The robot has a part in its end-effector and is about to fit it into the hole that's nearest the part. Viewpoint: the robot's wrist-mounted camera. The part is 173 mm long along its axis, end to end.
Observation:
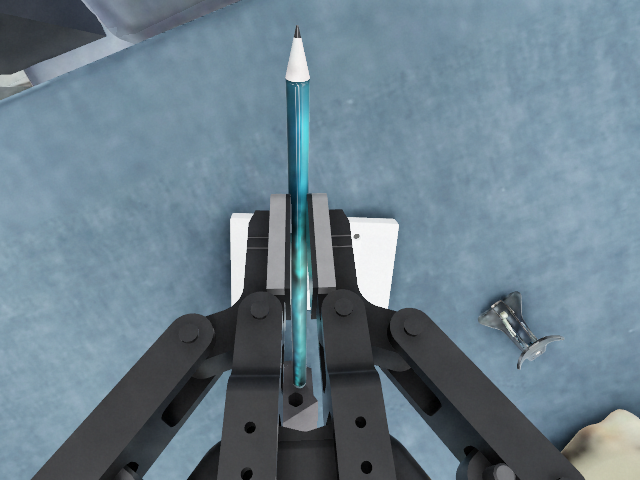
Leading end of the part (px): (299, 383)
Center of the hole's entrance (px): (295, 399)
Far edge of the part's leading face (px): (299, 377)
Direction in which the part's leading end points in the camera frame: [-0.03, 0.76, 0.65]
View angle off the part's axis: 31°
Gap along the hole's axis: 3.1 mm
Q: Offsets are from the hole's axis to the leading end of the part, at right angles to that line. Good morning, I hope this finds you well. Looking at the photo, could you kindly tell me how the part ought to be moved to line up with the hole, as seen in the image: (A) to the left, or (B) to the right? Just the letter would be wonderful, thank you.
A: A
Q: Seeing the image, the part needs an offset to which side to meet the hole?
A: The left
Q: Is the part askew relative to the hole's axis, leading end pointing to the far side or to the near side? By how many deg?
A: Far side, 1°
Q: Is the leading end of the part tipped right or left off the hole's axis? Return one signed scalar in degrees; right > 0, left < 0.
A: 0
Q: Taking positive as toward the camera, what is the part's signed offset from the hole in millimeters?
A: -7.4 mm
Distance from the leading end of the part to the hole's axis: 7.7 mm
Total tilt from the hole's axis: 1°
